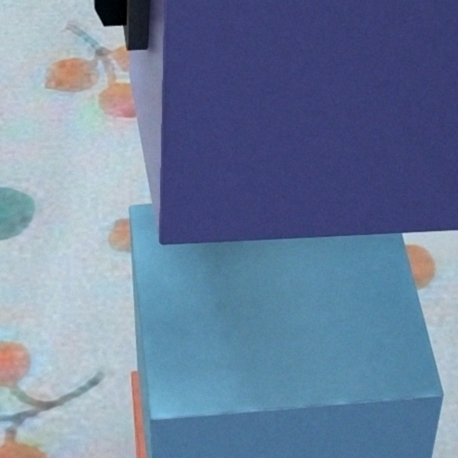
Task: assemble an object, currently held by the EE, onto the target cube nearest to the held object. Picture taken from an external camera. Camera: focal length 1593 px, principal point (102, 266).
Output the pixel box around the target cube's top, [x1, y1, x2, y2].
[125, 180, 446, 420]

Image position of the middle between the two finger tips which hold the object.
(301, 15)

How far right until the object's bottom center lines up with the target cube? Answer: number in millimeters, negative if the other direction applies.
-2.3

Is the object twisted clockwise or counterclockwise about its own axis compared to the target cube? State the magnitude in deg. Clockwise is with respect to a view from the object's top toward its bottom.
1° counterclockwise

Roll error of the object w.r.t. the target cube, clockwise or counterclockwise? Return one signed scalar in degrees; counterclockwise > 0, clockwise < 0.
1

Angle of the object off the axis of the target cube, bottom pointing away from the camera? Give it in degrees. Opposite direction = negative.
-11

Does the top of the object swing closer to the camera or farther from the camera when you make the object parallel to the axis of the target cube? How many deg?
11° closer

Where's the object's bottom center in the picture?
(293, 147)

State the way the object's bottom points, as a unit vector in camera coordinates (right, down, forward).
[0.00, 0.79, 0.62]

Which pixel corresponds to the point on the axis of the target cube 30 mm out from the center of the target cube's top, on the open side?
(280, 211)

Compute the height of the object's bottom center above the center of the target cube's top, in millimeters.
40.8

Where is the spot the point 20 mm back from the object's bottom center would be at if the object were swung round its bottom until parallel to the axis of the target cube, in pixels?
(296, 84)

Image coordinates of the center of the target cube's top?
(276, 293)

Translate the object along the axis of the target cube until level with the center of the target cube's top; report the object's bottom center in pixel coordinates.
(287, 262)

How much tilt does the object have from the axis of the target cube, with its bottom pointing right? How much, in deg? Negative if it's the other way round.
-2

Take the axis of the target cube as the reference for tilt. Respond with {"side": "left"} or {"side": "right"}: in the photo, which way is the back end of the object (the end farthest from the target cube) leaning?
{"side": "right"}

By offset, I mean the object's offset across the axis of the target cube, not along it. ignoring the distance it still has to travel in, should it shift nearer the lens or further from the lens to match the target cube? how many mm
nearer the lens, 10.5 mm

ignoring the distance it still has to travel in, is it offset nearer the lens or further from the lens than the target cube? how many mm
further from the lens, 10.5 mm

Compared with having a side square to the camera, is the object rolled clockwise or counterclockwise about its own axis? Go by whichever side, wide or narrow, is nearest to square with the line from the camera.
counterclockwise

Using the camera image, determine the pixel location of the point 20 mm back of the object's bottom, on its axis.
(299, 74)
